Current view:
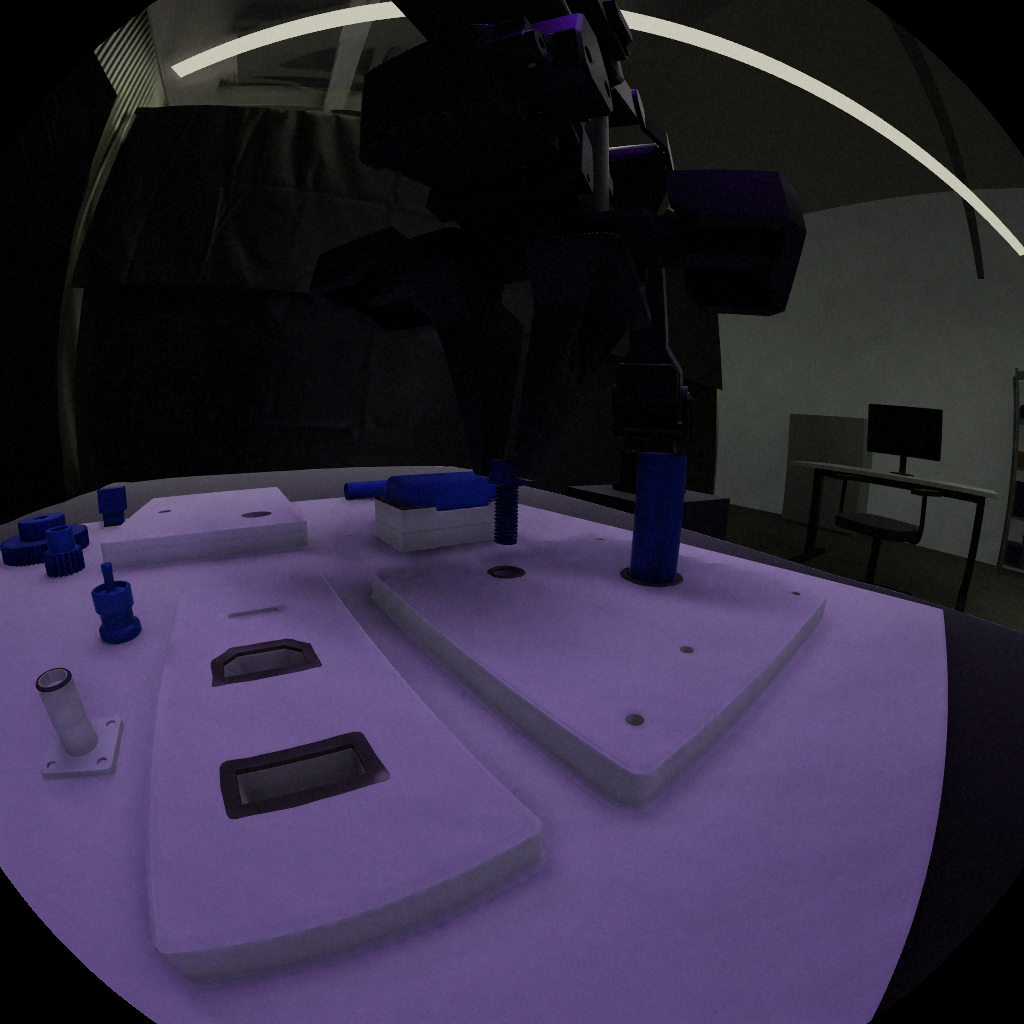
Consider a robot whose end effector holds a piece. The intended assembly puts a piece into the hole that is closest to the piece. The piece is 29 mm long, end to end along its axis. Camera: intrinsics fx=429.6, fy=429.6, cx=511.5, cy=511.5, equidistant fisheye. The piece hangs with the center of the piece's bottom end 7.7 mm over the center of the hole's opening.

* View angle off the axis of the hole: 71 degrees
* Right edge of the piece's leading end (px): (517, 543)
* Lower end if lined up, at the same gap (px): (506, 549)
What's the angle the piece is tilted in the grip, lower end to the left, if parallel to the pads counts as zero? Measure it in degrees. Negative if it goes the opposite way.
+1
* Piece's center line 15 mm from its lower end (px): (507, 500)
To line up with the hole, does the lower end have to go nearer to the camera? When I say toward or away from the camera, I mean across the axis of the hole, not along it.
Yes
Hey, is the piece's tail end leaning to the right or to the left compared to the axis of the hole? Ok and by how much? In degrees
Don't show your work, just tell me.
1 degree right
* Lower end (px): (505, 542)
